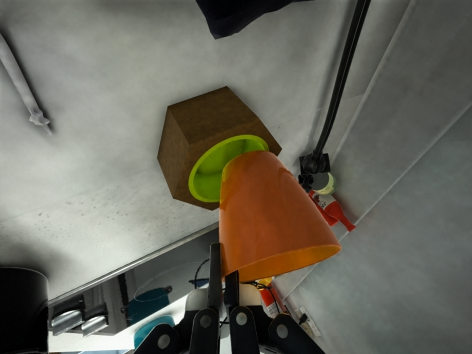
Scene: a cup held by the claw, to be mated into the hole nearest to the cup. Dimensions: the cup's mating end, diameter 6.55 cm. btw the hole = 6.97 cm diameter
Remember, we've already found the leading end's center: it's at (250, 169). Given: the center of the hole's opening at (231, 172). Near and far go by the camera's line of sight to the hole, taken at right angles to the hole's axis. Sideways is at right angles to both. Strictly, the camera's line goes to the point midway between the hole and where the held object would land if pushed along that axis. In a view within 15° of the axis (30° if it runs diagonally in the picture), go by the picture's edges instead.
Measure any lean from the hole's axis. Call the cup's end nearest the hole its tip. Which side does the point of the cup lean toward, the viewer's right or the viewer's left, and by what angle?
The viewer's right, 16.1°
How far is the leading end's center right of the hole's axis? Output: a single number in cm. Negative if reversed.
+1.5
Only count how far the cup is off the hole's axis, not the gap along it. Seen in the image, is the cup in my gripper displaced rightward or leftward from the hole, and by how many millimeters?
Rightward, 15 mm
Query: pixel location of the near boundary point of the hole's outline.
(214, 150)
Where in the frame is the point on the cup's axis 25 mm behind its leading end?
(258, 194)
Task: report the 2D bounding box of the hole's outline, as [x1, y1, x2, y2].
[193, 139, 265, 199]
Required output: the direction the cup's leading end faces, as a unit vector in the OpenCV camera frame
[-0.21, -0.81, 0.55]
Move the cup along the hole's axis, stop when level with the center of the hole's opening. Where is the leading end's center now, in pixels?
(246, 163)
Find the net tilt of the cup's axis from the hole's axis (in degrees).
16.2
